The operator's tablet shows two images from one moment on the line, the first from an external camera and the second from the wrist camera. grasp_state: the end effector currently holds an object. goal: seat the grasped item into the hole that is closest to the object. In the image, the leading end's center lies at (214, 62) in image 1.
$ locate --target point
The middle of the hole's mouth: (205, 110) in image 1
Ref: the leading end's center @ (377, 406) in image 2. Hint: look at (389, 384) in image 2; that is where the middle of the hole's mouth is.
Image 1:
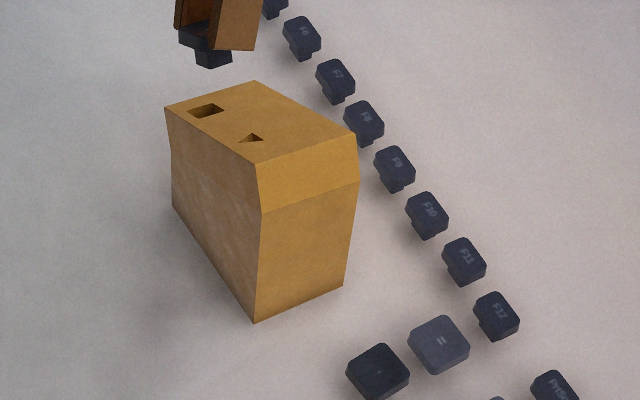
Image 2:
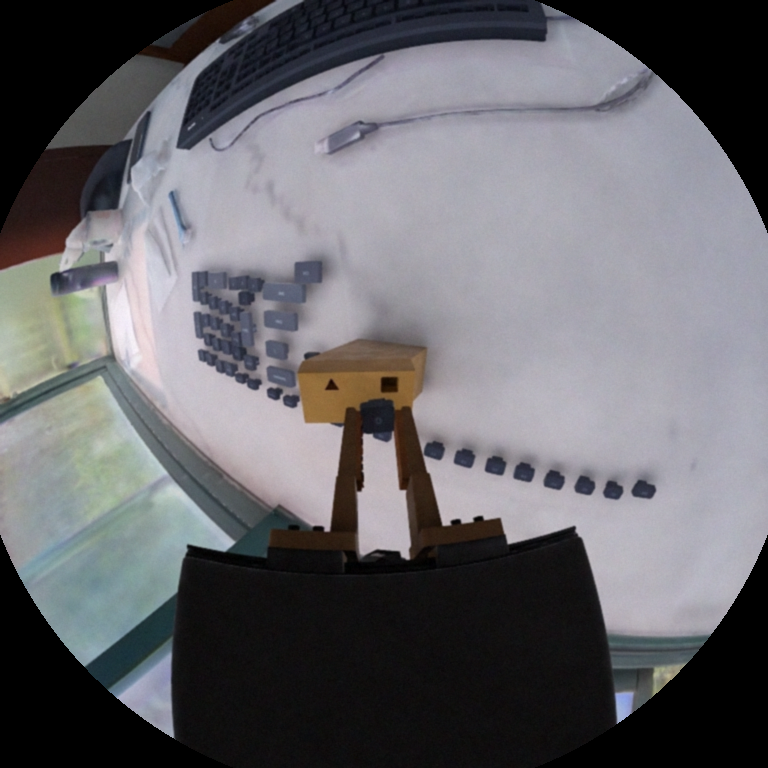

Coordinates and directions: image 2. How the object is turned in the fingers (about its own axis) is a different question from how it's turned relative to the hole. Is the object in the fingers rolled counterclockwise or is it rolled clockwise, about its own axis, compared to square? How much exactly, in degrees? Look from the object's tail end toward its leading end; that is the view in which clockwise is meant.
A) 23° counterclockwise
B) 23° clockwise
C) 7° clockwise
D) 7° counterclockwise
D
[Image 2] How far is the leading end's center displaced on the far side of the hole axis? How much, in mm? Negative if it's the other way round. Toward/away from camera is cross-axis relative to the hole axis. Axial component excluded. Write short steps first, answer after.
Image 2: leading end at (377, 406), hole at (389, 384)
Image 1: leading end at (214, 62), hole at (205, 110)
Let g be the gap along the axis, d the offset away from image 2's camera, and s the offset to the right in image 2
s ≈ -7.8 mm
In image 2 it looks 9.2 mm out along the axis: 0.5 g + 0.87 d + 0.04 s = 9.2
In image 1 it looks 14.0 mm out along the axis: 0.94 g + 0.18 d + 0.3 s = 14.0
Solving: g = 17.2 mm, d = 1.1 mm
Answer: 1.1
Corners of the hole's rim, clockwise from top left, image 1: (185, 110), (212, 102), (225, 110), (198, 119)
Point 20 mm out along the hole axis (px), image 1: (196, 50)
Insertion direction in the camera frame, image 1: [0.11, 0.90, 0.42]
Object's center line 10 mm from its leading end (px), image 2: (378, 418)
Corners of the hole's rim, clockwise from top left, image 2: (380, 377), (398, 376), (398, 392), (380, 392)
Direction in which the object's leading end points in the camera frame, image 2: [-0.07, -0.49, 0.87]
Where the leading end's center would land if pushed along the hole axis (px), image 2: (375, 388)
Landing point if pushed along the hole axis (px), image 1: (222, 115)
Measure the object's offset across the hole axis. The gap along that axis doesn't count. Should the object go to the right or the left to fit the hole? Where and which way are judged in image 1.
It should go to the left.
